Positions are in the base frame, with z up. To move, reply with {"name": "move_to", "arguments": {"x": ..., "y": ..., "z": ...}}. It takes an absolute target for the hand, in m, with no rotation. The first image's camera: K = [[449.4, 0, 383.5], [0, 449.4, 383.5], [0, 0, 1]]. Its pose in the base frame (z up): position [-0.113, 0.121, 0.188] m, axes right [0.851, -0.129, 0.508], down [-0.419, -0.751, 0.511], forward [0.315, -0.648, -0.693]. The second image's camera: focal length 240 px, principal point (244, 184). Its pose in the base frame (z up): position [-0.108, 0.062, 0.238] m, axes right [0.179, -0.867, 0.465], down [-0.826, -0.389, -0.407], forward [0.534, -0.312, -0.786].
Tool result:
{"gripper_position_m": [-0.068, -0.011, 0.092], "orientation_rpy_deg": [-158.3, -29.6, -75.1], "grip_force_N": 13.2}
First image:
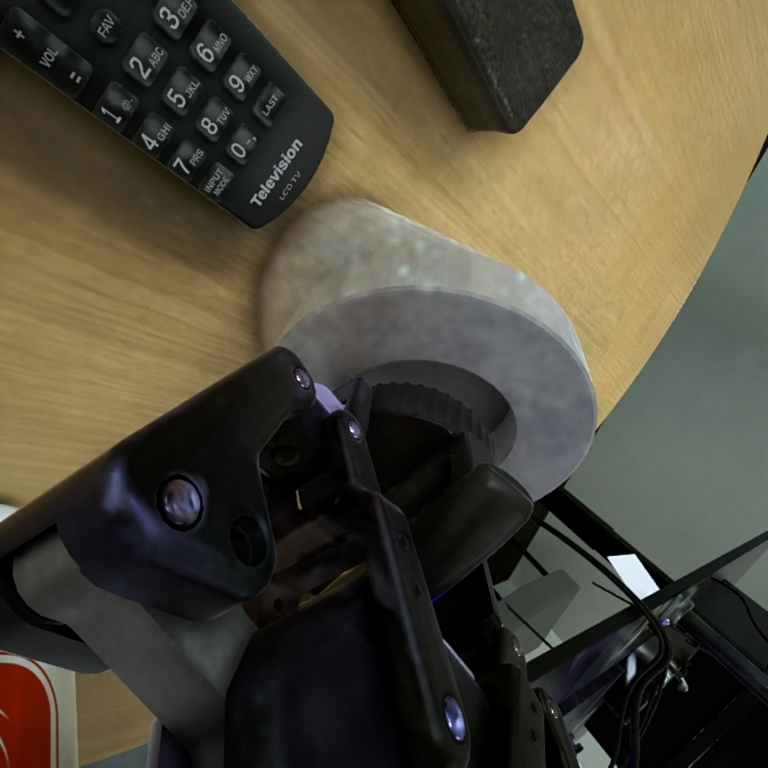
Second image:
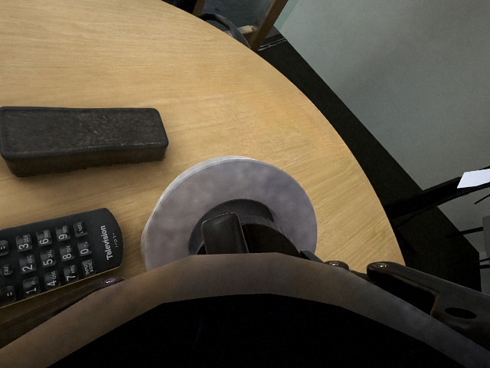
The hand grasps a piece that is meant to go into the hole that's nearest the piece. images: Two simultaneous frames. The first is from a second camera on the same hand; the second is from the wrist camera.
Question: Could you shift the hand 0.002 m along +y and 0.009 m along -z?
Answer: {"name": "move_to", "arguments": {"x": -0.068, "y": -0.009, "z": 0.083}}

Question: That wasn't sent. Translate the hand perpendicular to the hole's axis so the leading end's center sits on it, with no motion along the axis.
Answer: {"name": "move_to", "arguments": {"x": -0.063, "y": -0.004, "z": 0.096}}

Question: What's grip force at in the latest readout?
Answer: 13.2 N
